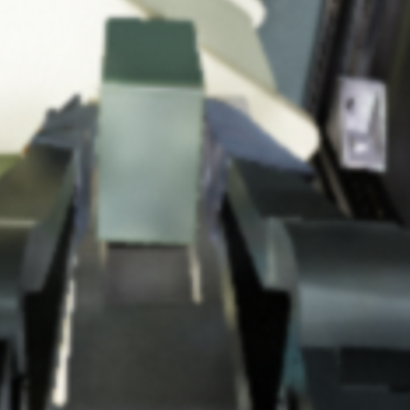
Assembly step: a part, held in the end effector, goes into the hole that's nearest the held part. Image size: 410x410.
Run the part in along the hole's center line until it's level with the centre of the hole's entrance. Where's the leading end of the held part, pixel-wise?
[145, 263]

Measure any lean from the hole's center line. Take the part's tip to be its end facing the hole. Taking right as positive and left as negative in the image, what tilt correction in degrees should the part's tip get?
3°

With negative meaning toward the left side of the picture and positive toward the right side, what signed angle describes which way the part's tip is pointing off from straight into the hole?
-3°

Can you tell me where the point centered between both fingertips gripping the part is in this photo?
[147, 116]

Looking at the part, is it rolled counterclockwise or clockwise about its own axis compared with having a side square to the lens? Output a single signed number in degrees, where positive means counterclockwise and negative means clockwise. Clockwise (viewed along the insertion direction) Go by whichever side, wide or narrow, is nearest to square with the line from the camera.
2

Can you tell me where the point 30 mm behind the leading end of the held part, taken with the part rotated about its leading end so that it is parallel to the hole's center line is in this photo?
[142, 80]

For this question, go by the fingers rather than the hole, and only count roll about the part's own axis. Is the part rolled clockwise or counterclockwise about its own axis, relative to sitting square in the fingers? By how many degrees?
clockwise, 1°

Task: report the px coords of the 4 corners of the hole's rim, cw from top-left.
[102, 194], [189, 193], [202, 302], [99, 303]

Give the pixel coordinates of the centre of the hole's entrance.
[148, 243]

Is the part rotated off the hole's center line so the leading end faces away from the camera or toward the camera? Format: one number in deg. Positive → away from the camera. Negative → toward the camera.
-4

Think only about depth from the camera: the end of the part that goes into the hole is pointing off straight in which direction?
Toward the camera

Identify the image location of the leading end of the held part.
[144, 196]

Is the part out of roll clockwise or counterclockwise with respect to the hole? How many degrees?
clockwise, 1°

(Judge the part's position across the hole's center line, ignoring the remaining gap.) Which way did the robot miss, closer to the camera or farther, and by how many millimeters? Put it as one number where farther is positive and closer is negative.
-7 mm
